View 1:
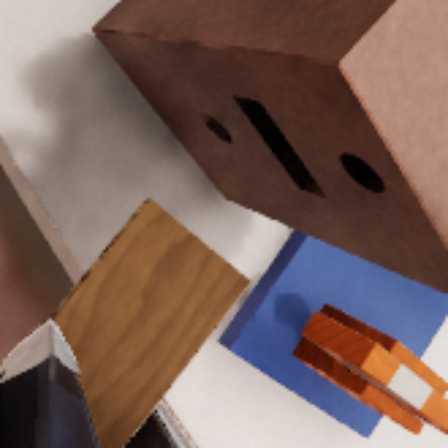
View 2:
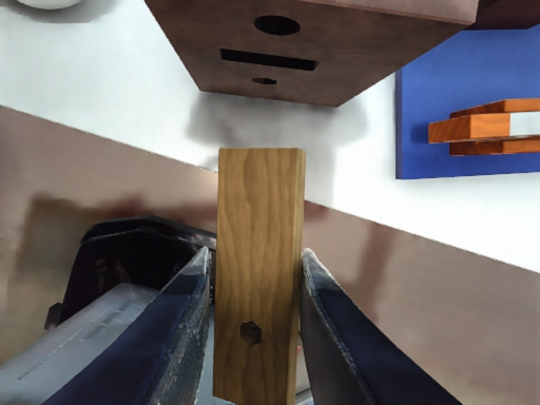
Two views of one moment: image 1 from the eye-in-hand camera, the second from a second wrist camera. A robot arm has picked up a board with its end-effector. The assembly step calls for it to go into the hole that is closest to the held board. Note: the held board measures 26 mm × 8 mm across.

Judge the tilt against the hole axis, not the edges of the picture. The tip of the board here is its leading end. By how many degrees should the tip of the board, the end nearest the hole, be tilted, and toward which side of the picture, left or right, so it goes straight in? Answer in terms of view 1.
4° to the right

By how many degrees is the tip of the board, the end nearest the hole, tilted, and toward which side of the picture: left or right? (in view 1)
4° to the left
